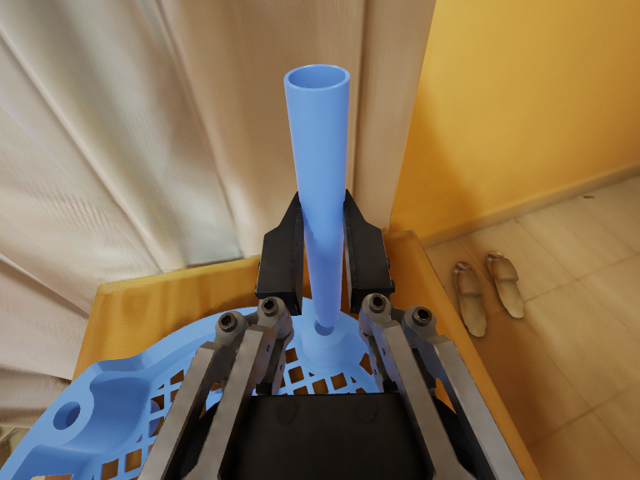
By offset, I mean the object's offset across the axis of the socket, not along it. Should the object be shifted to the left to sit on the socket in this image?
Yes
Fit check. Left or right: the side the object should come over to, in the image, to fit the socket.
Left
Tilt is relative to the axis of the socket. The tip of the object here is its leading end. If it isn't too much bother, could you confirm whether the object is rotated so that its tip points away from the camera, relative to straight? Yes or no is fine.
No
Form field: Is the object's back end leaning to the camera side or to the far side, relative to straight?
The back end leans 4° to the far side.
